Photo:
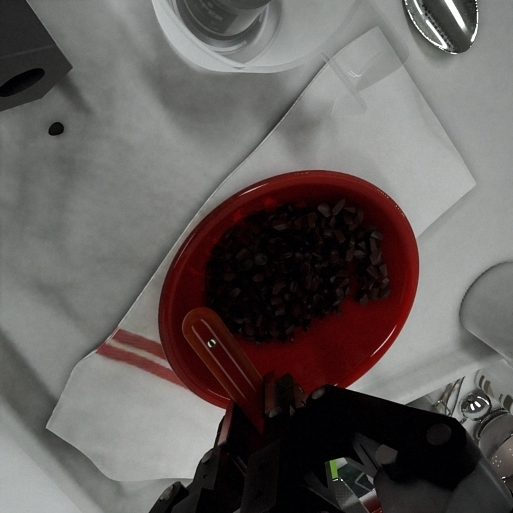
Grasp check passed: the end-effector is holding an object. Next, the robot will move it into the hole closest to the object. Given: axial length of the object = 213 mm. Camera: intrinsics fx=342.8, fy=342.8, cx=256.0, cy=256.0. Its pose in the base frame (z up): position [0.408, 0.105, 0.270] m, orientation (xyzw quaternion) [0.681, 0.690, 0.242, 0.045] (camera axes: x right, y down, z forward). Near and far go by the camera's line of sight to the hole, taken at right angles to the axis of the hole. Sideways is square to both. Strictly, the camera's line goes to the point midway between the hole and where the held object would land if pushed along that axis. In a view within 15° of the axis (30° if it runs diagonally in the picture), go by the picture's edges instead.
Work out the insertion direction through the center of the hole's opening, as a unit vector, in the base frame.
[-0.82, -0.54, -0.21]
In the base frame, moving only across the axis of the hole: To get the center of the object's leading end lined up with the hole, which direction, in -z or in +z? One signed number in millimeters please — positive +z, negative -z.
0
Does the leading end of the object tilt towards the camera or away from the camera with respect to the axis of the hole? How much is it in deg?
away, 11.1°
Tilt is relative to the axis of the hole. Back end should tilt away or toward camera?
away
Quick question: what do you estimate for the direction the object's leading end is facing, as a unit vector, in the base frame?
[-0.74, -0.54, -0.39]
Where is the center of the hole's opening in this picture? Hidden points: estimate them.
(21, 82)
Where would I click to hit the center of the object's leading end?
(190, 311)
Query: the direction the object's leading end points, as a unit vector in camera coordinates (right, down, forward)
[-0.58, -0.81, -0.09]
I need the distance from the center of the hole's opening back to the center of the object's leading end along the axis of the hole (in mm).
109 mm
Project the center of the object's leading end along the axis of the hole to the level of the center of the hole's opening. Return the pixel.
(20, 83)
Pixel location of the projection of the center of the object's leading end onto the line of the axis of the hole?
(191, 310)
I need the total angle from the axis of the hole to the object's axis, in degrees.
11.1°
